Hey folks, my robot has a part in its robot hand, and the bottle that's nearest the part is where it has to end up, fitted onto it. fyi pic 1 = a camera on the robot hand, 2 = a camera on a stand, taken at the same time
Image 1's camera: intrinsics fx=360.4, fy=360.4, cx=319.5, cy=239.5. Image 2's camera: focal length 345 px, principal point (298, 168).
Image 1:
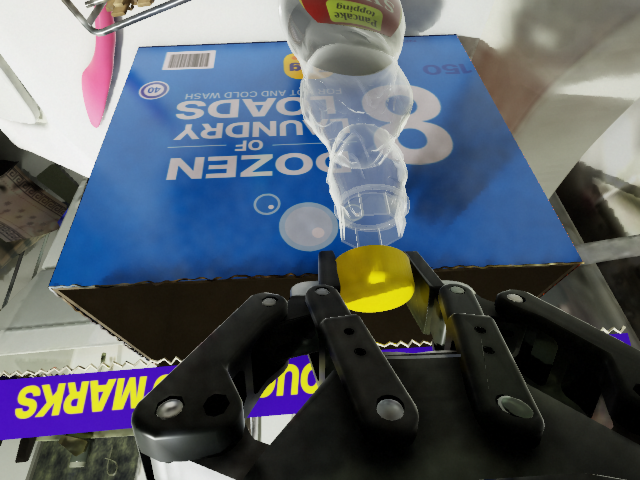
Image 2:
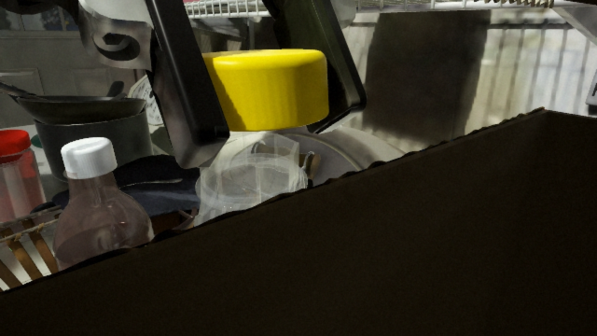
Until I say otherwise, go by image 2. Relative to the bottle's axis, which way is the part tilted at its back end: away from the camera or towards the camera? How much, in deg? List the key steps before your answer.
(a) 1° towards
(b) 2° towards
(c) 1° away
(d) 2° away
If it were straight, the part would be seen about 76° from end-on
It's seen about 78° from end-on
Its back end leans 78 - 76 = 2° away from the camera, so its leading end points towards the camera
Final answer: d
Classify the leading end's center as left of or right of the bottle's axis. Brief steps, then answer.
Leading end at (260, 115), bottle at (250, 146)
Gap along the axis ≈ 11.8 mm
Pushed straight on, it lands at (262, 156)
Its miss has a component of 11.6 px right
Scale that way ≈ 3.47 px/mm
Offset = 11.6 / 3.47 = 3.3 mm
Final answer: Right
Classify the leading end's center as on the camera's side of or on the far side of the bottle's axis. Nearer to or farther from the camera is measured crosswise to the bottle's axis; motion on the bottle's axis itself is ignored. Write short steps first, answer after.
Image 2: leading end at (260, 115), bottle at (250, 146)
Image 1: leading end at (370, 266), bottle at (372, 232)
Let g be the gap along the axis, d the offset away from image 2's camera, and s the offset to the right in image 2
s ≈ 3.3 mm
In image 2 it looks 8.0 mm out along the axis: 0.95 g + 0.33 d - 0.01 s = 8.0
In image 1 it looks 14.9 mm out along the axis: 0.83 g - 0.42 d + 0.36 s = 14.9
Solving: g = 11.7 mm, d = -9.5 mm
Final answer: Camera's side
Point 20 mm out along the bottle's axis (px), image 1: (379, 271)
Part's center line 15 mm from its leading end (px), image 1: (374, 295)
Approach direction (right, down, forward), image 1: [-0.06, -0.83, 0.55]
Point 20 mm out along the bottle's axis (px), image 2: (246, 78)
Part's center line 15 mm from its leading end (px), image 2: (256, 56)
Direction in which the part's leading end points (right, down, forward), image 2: [0.04, 0.93, 0.35]
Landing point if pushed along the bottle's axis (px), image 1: (367, 244)
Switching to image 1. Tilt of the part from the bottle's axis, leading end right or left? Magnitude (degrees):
0°
